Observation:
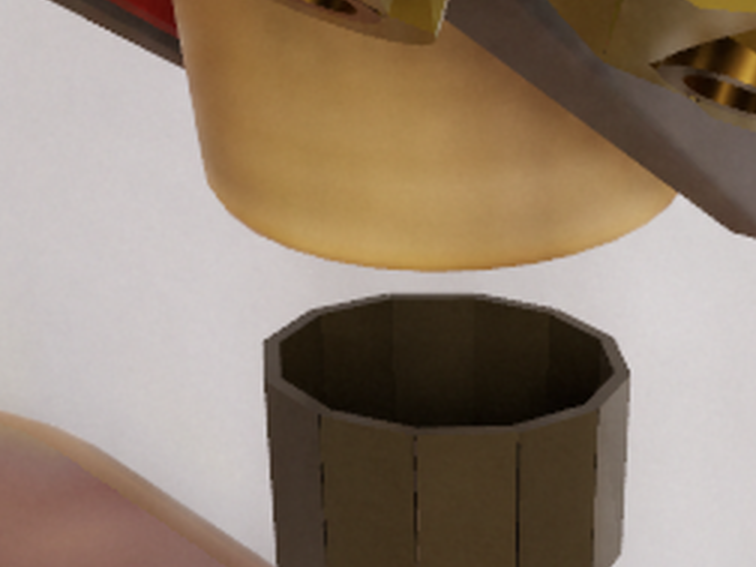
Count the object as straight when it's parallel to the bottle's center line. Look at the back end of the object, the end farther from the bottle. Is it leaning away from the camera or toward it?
Toward it

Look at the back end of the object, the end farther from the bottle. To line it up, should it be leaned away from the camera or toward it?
Away

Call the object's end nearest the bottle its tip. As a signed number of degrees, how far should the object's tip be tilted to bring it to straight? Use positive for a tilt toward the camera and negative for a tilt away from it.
+7°

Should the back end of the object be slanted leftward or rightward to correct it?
It should be slanted rightward.

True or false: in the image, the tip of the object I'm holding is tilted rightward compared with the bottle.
True

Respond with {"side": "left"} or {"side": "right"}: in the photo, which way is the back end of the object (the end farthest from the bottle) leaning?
{"side": "left"}

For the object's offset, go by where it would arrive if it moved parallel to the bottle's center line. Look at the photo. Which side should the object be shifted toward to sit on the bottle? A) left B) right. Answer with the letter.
A

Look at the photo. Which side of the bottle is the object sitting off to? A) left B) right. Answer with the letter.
B

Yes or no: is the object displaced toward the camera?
Yes

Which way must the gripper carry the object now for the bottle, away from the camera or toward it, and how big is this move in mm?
Away from the camera, 6 mm.

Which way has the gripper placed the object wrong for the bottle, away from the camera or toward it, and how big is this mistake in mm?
Toward the camera, 6 mm.
